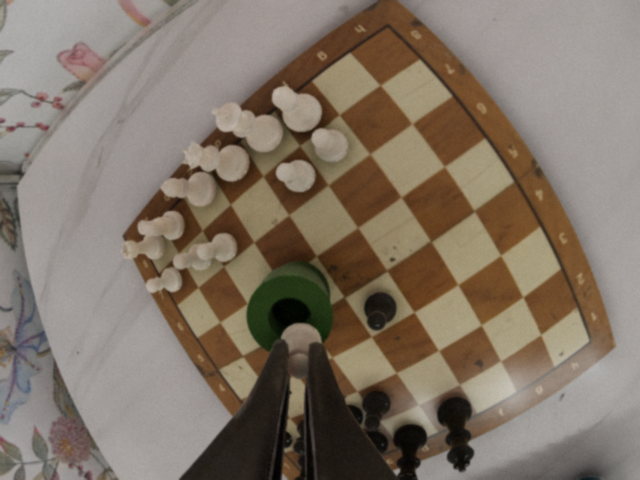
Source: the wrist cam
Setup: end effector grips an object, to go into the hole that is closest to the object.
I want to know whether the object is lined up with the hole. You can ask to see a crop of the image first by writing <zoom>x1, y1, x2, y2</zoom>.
<zoom>250, 290, 380, 420</zoom>
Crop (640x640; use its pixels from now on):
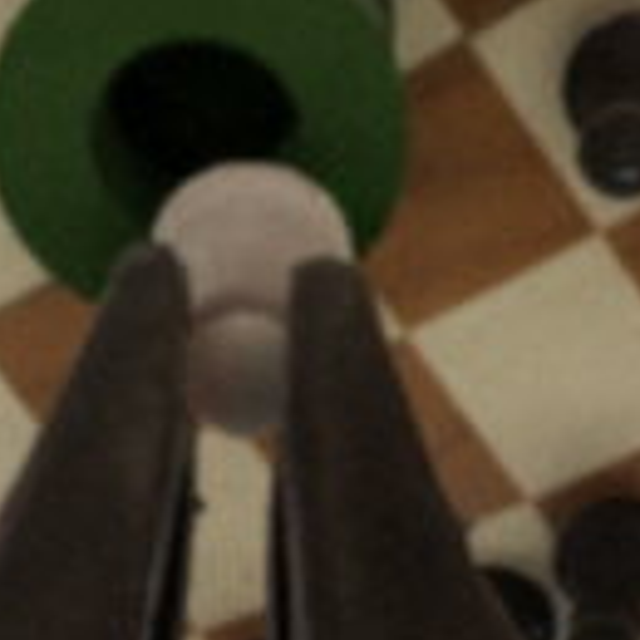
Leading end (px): (251, 250)
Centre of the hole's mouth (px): (194, 141)
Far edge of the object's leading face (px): (243, 336)
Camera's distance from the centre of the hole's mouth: 11.8 cm
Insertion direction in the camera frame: [-0.05, -0.05, 1.00]
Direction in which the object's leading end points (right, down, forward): [-0.04, -0.12, 0.99]
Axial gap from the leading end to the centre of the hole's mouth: 1.0 mm
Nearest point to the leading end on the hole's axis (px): (194, 145)
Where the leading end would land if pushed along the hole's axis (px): (251, 246)
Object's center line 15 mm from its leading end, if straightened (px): (249, 328)
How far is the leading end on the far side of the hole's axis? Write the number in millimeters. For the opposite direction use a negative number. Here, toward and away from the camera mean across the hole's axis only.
8.5
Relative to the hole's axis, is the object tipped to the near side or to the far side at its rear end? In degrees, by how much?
4.3 degrees to the far side
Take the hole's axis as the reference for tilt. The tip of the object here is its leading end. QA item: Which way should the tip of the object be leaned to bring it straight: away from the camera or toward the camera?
The tip should be leaned 4.3° away from the camera.
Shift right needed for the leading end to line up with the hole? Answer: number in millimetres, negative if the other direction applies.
-5.1
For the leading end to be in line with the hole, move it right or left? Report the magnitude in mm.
5.1 mm left
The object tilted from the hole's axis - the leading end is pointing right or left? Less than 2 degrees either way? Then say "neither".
neither
